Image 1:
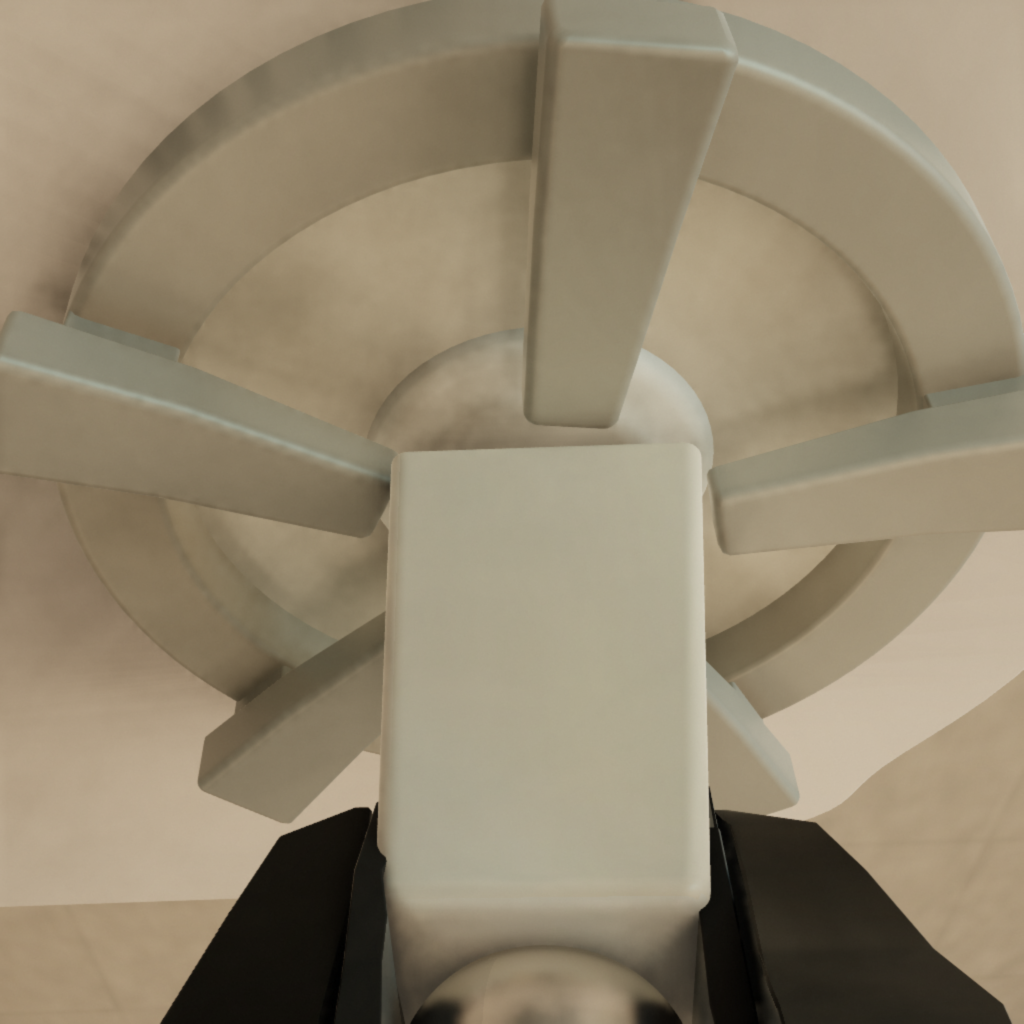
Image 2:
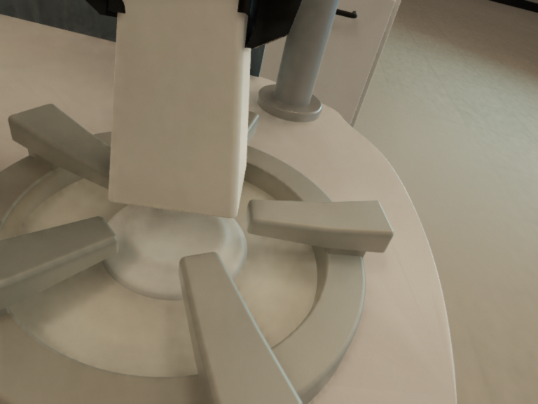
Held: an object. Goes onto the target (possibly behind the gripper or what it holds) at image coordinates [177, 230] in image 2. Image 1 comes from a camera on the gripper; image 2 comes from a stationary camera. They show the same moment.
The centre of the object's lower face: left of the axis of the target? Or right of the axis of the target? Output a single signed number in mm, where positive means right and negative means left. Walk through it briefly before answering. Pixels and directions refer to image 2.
Leading end at x=185, y=181, target at x=177, y=230
Gap along the axis ≈ 17.3 mm
Pushed straight on, it lands at x=181, y=221
Its miss has a component of 3.7 px right
Scale that way ≈ 3.03 px/mm
Offset = 3.7 / 3.03 = 1.2 mm
Final answer: 1.2
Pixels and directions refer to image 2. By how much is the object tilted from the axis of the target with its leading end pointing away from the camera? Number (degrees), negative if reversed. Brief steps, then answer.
If it were straight, the object would be seen about 53° from end-on
It's seen about 61° from end-on
Its tail end leans 61 - 53 = 8° farther from the camera, so its leading end points closer to the camera
Final answer: -8
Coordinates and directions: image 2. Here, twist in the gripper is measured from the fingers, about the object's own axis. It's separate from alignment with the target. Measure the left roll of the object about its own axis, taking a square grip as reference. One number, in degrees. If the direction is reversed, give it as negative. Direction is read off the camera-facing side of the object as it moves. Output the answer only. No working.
-1
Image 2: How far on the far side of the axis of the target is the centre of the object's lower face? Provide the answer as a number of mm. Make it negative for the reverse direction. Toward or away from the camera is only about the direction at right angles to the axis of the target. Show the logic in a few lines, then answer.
Image 2: leading end at x=185, y=181, target at x=177, y=230
Image 1: leading end at x=551, y=564, target at x=541, y=495
Let g be the gap along the axis, d the offset away from image 2's camera, and s the offset to the right in image 2
s ≈ 1.2 mm
In image 2 it looks 15.5 mm out along the axis: 0.72 g + 0.69 d = 15.5
In image 1 it looks 8.6 mm out along the axis: 0.69 g - 0.71 d - 0.11 s = 8.6
Solving: g = 17.2 mm, d = 4.5 mm
Final answer: 4.5
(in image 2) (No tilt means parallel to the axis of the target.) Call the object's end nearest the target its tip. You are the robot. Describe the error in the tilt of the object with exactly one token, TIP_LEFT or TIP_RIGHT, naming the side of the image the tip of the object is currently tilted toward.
TIP_RIGHT
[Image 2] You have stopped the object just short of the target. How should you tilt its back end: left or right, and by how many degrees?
Right, 2°
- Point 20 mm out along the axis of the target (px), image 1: x=550, y=605
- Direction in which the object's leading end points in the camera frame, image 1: [0.03, -0.61, 0.79]
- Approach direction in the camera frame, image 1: [-0.04, -0.70, 0.72]
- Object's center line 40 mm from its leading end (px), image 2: x=191, y=49
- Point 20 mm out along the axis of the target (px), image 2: x=181, y=182
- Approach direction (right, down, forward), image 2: [-0.20, 0.77, 0.61]
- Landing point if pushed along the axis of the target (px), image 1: x=543, y=471
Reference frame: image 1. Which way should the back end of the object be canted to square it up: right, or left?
It should be canted right.
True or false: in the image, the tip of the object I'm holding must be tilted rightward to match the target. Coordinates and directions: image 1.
False
